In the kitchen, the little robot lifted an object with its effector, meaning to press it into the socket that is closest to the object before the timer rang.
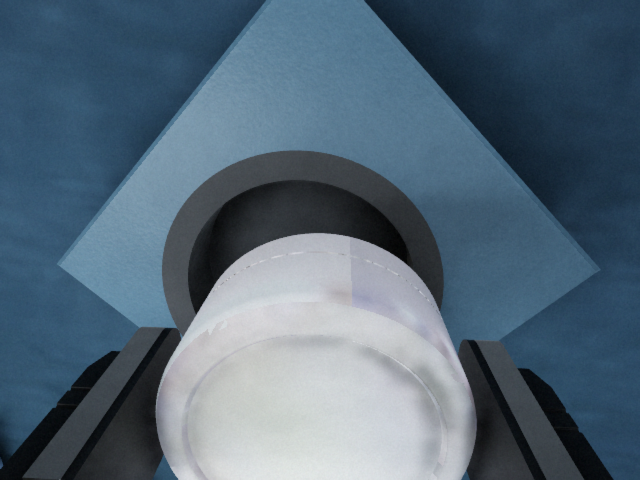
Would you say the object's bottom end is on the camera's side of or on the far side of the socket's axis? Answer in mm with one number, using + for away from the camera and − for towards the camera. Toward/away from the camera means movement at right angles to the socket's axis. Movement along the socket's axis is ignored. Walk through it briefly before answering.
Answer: Leading end at (320, 342), socket at (300, 291)
Gap along the axis ≈ 14.9 mm
Pushed straight in, it lands at (324, 310)
Its miss has a component of 14.7 px away from the camera
Scale that way ≈ 3.11 px/mm
Offset = 14.7 / 3.11 = 4.7 mm
So: 4.7
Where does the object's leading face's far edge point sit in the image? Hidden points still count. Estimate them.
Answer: (304, 430)
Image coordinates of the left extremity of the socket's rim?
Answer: (187, 273)
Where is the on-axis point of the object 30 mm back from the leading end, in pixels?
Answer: (313, 439)
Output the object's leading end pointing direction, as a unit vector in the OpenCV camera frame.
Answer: [0.05, -0.37, 0.93]
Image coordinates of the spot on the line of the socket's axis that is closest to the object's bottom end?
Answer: (293, 321)
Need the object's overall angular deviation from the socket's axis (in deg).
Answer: 1°
